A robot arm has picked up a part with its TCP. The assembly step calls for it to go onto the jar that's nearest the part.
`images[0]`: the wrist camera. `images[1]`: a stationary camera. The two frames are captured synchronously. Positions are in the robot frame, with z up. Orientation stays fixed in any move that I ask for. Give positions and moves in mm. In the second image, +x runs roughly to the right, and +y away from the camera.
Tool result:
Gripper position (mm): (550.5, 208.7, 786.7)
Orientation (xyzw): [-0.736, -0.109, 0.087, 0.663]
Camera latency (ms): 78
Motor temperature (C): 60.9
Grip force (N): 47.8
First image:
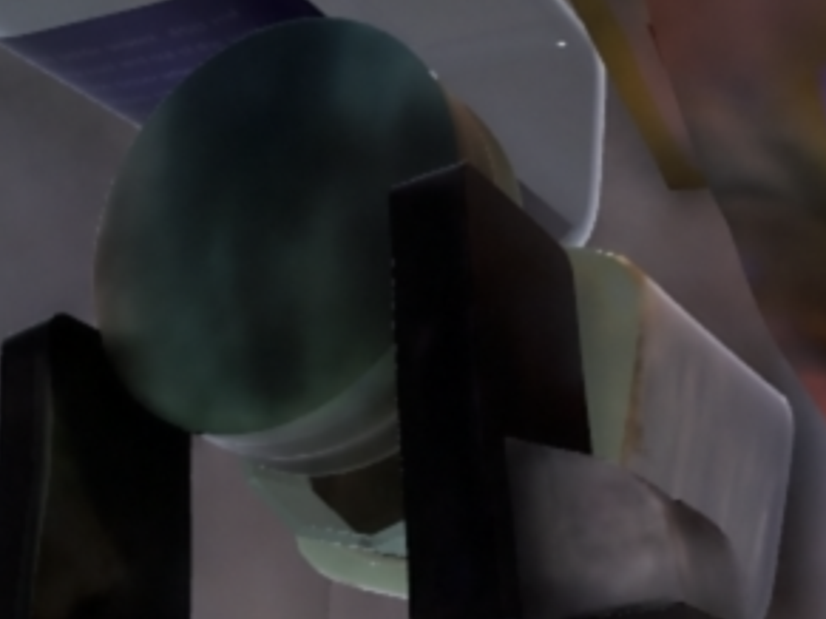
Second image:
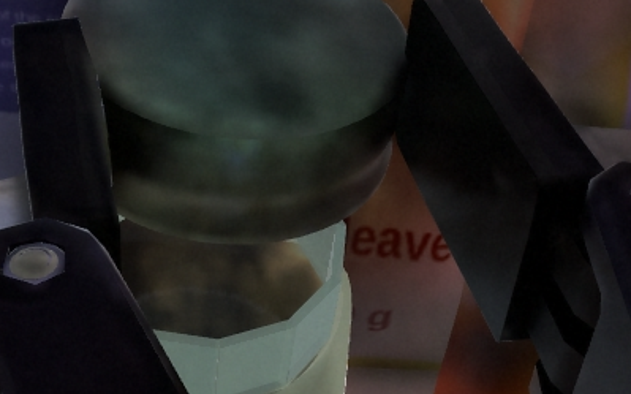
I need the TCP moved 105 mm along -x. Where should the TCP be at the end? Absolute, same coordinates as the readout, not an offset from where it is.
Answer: (445.5, 208.7, 786.7)
